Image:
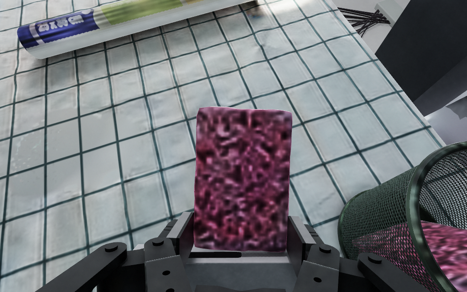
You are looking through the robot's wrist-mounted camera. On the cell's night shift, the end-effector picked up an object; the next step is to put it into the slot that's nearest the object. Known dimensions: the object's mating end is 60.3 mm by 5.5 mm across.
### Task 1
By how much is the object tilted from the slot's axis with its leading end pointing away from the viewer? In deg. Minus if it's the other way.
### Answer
-4

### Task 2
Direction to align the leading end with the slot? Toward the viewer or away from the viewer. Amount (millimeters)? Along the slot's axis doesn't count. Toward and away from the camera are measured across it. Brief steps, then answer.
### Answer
Leading end at [240, 250], slot at [194, 254]
Gap along the axis ≈ 3.1 mm
Pushed straight in, it lands at [240, 254]
Its miss has a component of 3.5 px toward the viewer
Scale that way ≈ 0.88 px/mm
Offset = 3.5 / 0.88 = 4.0 mm
Final answer: 4.0 mm away

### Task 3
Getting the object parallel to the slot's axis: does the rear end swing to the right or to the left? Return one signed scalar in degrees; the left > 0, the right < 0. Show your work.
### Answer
Leading end at [240, 250]
50 mm back along its center line: [242, 172]
If it were straight, that would be at [237, 173]
The difference has a component of 5.0 px to the right
At about 1.57 px/mm, that's 5.0 / 1.57 = 3.2 mm
Its rear end leans asin(3.2 / 50) = 4° that way, so its leading end points to the left
Final answer: 4
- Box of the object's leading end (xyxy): [196, 247, 285, 253]
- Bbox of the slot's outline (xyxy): [145, 251, 241, 258]
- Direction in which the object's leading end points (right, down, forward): [-0.03, 1.00, 0.02]
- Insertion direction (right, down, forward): [0.03, 1.00, 0.09]
